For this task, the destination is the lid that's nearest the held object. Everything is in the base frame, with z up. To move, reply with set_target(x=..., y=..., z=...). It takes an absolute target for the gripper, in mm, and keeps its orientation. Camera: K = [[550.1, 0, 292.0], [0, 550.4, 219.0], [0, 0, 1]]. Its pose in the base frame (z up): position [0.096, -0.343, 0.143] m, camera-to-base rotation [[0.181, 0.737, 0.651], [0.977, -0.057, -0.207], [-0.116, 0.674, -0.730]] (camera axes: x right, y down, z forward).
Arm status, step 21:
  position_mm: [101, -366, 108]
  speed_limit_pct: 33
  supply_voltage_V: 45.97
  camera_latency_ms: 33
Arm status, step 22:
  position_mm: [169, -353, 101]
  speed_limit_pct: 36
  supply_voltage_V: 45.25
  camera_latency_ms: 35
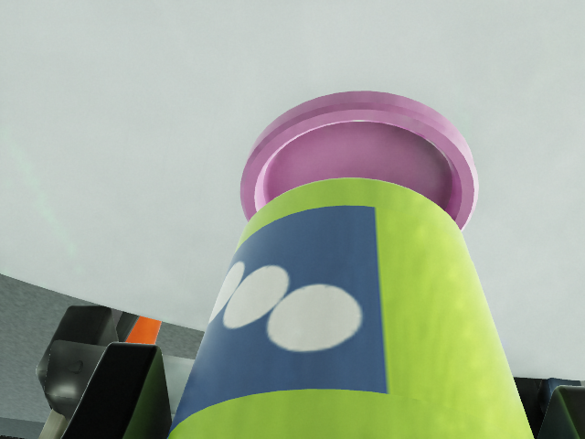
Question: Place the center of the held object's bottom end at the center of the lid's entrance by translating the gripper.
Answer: set_target(x=179, y=-354, z=75)
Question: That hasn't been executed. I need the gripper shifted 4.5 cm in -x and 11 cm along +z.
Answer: set_target(x=124, y=-353, z=211)
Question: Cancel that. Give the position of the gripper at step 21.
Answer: [101, -366, 108]
